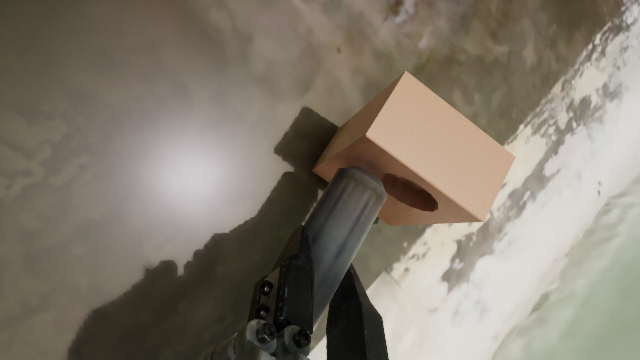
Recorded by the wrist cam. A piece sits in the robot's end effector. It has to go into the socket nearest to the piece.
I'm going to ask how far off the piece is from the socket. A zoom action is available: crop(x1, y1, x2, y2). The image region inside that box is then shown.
crop(270, 90, 510, 330)
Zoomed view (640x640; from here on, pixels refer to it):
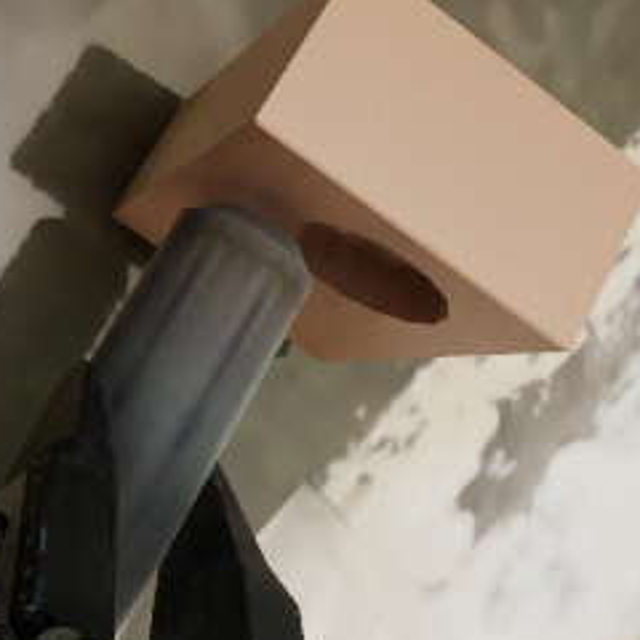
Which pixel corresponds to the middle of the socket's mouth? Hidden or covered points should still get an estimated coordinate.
(363, 274)
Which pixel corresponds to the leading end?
(256, 232)
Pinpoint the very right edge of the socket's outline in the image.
(445, 320)
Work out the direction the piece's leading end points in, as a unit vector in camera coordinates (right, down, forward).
[0.52, -0.81, 0.26]
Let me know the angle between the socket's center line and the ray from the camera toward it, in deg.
70
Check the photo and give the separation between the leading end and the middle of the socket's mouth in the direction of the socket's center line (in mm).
2.6
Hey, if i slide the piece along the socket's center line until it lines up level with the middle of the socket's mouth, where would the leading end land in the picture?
(263, 220)
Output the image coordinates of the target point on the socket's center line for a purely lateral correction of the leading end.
(357, 286)
